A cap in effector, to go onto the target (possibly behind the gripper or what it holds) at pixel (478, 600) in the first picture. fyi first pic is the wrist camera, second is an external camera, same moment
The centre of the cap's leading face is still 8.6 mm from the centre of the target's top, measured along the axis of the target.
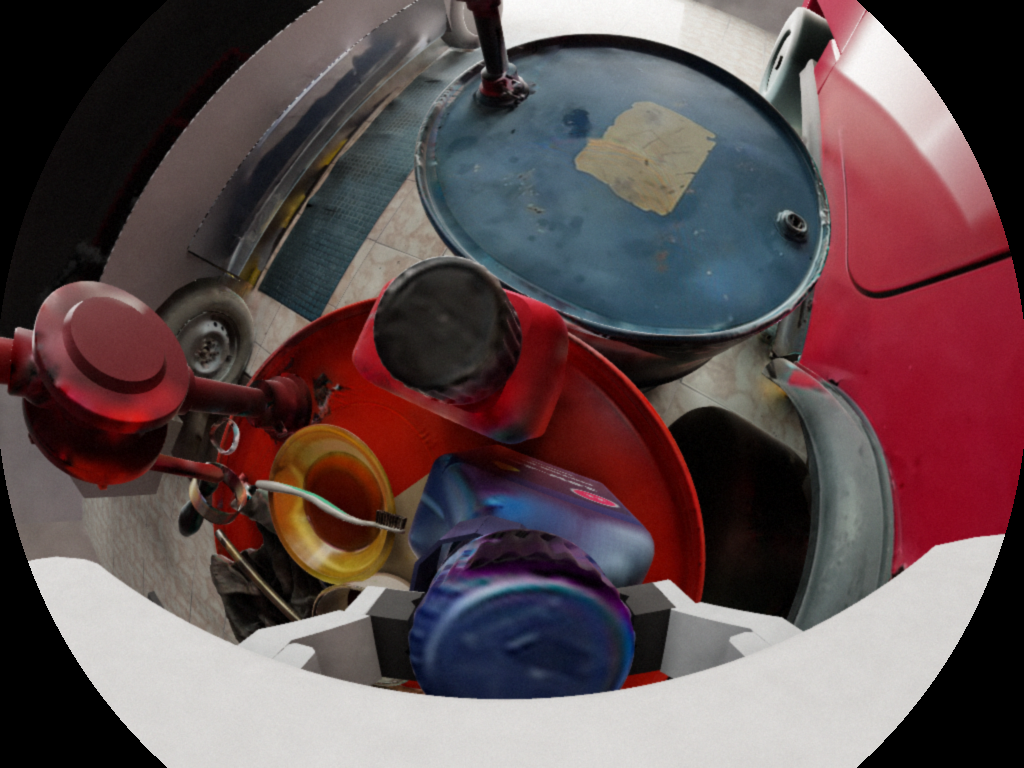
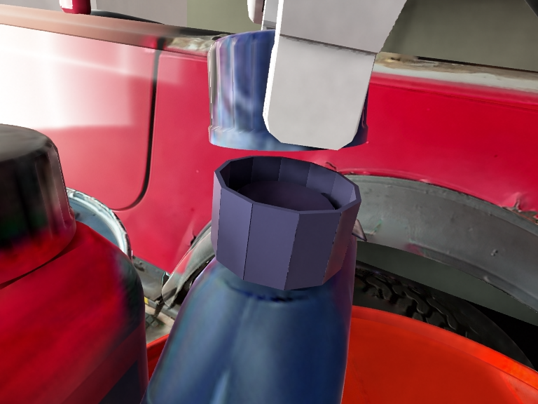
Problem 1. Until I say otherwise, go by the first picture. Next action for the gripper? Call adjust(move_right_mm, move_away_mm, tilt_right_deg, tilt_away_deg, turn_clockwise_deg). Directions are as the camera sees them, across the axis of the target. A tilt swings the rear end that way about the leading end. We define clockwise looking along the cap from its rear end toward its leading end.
adjust(-12.1, 4.2, -4, 10, 0)
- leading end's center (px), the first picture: x=519, y=616
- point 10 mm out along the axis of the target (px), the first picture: x=470, y=616
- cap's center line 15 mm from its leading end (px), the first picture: x=521, y=639
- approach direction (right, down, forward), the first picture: [0.12, 0.14, 0.98]
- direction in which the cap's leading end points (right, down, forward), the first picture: [0.00, 0.28, 0.96]
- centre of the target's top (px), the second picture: x=288, y=178
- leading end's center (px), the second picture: x=287, y=138
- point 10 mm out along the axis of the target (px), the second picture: x=294, y=145
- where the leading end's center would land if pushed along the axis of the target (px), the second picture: x=282, y=164
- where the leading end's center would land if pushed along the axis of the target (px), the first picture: x=522, y=602
